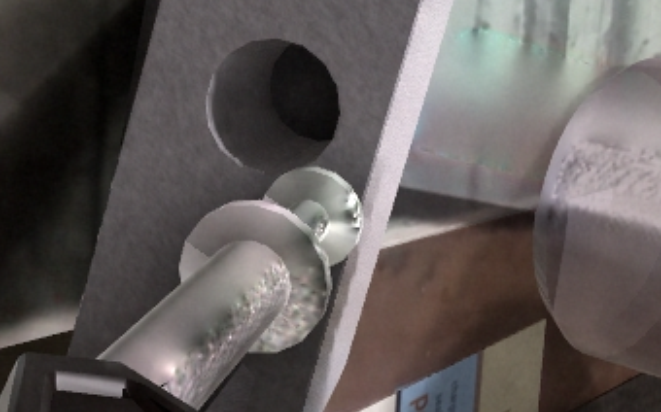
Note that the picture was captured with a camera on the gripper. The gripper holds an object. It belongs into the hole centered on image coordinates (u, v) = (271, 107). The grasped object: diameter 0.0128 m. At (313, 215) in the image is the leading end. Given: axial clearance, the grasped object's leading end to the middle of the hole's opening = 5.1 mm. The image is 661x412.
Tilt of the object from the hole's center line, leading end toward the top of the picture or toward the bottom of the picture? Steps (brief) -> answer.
Leading end at (313, 215)
30 mm back along its center line: (201, 330)
If it were straight, that would be at (244, 285)
The difference has a component of 49.4 px toward the bottom of the picture
At about 13.43 px/mm, that's 49.4 / 13.43 = 3.7 mm
Its tail end leans asin(3.7 / 30) = 7° that way, so its leading end points toward the top of the picture
=> Up
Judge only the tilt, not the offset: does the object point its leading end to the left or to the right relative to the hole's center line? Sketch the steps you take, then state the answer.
Leading end at (313, 215)
30 mm back along its center line: (201, 330)
If it were straight, that would be at (244, 285)
The difference has a component of 44.1 px to the left
At about 13.27 px/mm, that's 44.1 / 13.27 = 3.3 mm
Its tail end leans asin(3.3 / 30) = 6° that way, so its leading end points to the right
=> Right
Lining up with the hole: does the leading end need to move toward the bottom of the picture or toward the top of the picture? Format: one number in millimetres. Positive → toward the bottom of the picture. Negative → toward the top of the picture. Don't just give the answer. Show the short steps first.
Leading end at (313, 215), hole at (271, 107)
Gap along the axis ≈ 5.1 mm
Pushed straight in, it lands at (321, 207)
Its miss has a component of 98.6 px toward the bottom of the picture
Scale that way ≈ 9.73 px/mm
Offset = 98.6 / 9.73 = 10.1 mm
=> -10.1
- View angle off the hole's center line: 13°
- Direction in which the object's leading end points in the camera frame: [0.35, -0.19, 0.92]
